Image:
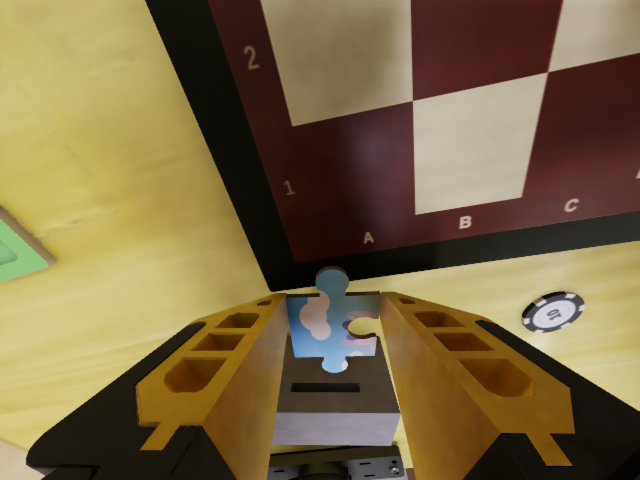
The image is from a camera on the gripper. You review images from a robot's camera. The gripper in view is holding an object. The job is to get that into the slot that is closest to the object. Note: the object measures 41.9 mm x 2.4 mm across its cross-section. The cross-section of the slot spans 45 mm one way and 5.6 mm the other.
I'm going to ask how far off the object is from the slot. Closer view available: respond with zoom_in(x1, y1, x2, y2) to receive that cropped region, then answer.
zoom_in(230, 220, 450, 440)
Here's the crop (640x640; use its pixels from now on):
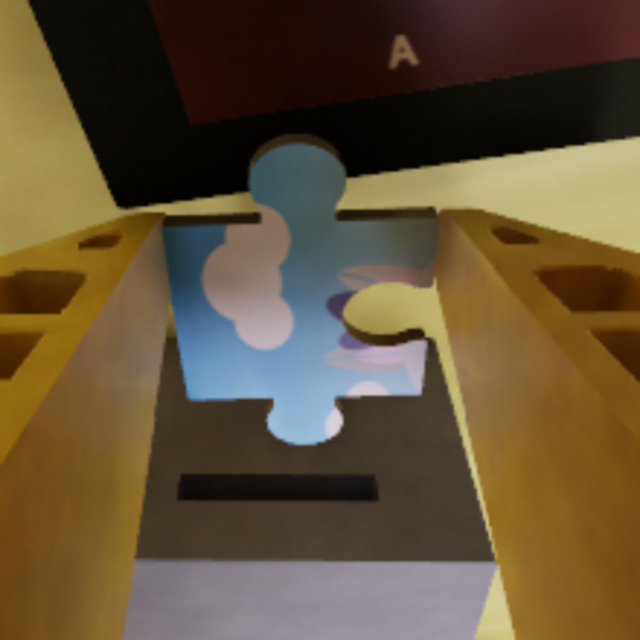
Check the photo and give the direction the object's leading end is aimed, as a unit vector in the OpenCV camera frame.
[0.05, 0.88, 0.46]
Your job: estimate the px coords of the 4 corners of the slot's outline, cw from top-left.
x=179, y=474, x=375, y=474, x=379, y=501, x=176, y=500
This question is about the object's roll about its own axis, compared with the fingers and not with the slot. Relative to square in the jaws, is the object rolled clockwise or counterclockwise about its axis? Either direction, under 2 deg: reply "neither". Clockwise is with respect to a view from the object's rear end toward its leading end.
neither
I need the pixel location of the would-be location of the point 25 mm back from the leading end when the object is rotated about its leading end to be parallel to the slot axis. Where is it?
x=307, y=350
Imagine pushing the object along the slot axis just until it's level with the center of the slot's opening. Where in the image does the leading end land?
x=302, y=523
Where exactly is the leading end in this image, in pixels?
x=305, y=437
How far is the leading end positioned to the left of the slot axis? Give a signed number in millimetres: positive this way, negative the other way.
-5.6
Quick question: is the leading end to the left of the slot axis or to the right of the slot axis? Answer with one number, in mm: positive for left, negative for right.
-5.6
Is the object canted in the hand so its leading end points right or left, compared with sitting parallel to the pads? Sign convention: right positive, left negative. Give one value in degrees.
+0.6
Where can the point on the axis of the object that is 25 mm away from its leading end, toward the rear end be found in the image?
x=302, y=351
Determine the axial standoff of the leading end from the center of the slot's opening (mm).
30.6
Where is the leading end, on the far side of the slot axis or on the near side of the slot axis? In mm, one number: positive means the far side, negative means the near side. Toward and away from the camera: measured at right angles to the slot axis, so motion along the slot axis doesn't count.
-7.0
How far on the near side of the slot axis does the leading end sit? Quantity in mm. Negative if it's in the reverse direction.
+7.0
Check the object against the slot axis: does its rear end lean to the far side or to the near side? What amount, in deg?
0.5 deg to the near side
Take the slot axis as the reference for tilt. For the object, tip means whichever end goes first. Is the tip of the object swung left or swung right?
It's swung right.
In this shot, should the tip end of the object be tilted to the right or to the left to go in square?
It should be tilted to the left.
